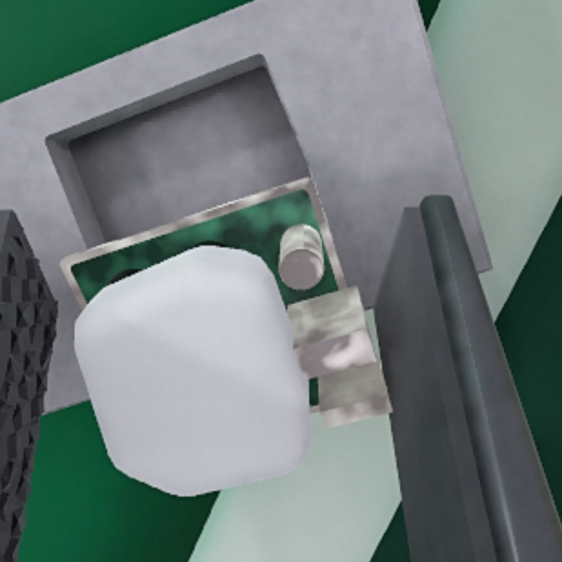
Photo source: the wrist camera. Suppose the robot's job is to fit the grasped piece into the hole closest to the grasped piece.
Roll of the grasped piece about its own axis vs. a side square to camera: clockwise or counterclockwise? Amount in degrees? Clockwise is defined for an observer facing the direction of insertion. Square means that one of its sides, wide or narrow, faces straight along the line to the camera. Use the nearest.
31.4° counterclockwise

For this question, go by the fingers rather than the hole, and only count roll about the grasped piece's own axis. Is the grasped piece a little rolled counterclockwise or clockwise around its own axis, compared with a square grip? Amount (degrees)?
19.0° counterclockwise

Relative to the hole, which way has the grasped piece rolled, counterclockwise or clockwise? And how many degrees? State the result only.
0.9° clockwise

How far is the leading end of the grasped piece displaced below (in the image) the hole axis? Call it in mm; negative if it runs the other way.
19

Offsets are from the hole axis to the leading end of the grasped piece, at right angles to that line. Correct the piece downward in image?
No

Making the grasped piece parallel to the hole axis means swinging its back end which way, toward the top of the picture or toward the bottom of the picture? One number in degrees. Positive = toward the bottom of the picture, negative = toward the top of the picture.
-13.0

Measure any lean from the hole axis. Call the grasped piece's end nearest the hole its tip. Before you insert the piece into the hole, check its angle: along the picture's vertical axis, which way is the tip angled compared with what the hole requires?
Up

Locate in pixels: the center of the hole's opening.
(192, 200)

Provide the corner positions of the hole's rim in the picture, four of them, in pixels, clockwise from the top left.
(42, 137), (271, 48), (341, 263), (122, 337)

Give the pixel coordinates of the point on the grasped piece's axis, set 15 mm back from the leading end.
(218, 371)

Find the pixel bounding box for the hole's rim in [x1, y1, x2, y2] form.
[42, 48, 341, 337]

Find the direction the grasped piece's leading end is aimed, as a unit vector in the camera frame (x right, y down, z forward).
[0.08, -0.42, 0.91]

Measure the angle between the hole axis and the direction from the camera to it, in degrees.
9.0

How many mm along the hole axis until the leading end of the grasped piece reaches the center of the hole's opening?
Can't tell exactly from nearly end-on: about 14 to 27 mm. A look from the side would settle it.

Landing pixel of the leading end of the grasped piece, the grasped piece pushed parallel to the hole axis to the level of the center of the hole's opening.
(237, 304)

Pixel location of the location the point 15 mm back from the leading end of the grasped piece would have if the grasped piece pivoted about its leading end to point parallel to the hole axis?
(218, 348)

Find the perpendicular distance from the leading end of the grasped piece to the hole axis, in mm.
21
